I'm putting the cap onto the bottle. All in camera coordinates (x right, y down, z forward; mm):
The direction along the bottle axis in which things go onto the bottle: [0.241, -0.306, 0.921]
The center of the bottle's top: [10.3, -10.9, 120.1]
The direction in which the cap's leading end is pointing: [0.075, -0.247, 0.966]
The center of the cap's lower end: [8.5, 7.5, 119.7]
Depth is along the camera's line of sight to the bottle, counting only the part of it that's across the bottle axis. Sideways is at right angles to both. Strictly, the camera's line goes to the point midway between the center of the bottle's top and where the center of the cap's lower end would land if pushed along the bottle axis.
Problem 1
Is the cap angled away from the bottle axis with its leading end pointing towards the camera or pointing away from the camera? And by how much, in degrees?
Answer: away, 8°

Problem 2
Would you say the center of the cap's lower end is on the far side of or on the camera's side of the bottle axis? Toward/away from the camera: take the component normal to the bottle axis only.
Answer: far side

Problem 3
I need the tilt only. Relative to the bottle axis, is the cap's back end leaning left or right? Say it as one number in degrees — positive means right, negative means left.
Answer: +7
